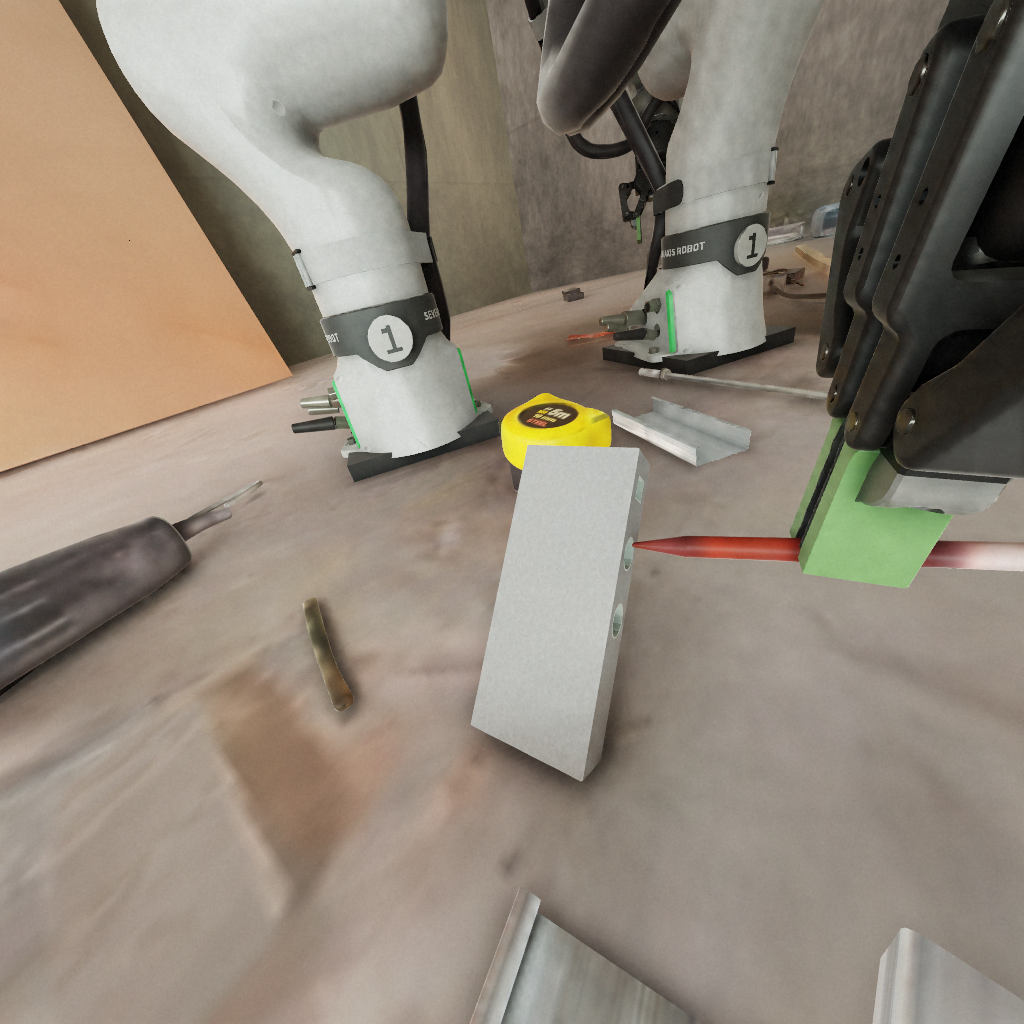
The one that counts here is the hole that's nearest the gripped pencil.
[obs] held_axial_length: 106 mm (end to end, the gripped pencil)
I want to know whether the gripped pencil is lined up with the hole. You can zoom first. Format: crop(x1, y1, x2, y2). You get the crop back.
crop(600, 490, 720, 610)
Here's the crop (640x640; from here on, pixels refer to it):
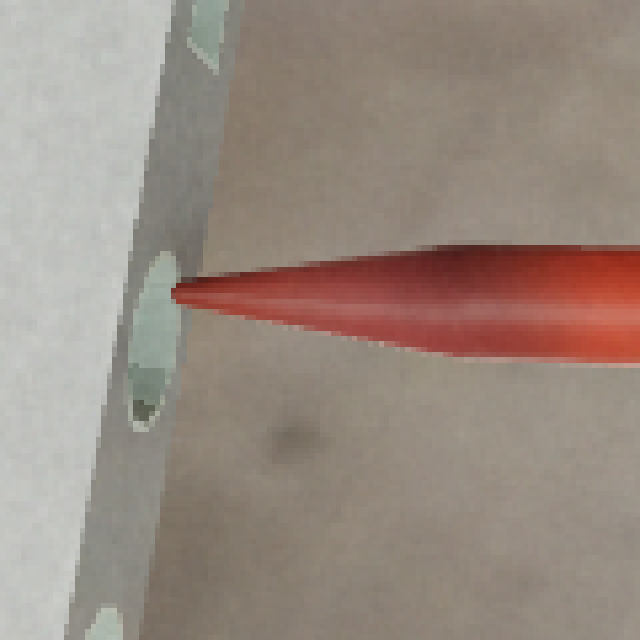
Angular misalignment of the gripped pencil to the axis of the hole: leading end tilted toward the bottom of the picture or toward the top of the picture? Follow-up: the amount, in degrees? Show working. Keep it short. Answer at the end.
Leading end at [169, 292]
20 mm back along its center line: [507, 302]
If it were straight, that would be at [502, 345]
The difference has a component of 43.5 px toward the top of the picture
At about 16.45 px/mm, that's 43.5 / 16.45 = 2.6 mm
Its rear end leans asin(2.6 / 20) = 7° that way, so its leading end points toward the bottom of the picture
So: down, 7°
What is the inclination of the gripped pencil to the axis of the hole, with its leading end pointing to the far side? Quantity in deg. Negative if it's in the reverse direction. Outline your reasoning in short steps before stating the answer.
If it were straight, the gripped pencil would be seen about 76° from end-on
It's seen about 81° from end-on
Its rear end leans 81 - 76 = 5° to the far side, so its leading end points to the near side
So: -5
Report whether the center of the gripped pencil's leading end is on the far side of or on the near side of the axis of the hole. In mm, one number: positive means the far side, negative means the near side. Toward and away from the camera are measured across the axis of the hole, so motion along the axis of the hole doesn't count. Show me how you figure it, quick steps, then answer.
Leading end at [169, 292], hole at [154, 342]
Gap along the axis ≈ 1.2 mm
Pushed straight in, it lands at [151, 290]
Its miss has a component of 10.9 px to the near side
Scale that way ≈ 3.9 px/mm
Offset = 10.9 / 3.9 = 2.8 mm
So: -2.8
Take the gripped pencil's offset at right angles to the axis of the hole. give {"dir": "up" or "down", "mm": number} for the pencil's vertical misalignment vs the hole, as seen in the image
{"dir": "up", "mm": 3.4}
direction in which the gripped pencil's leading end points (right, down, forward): [-0.90, 0.01, 0.44]
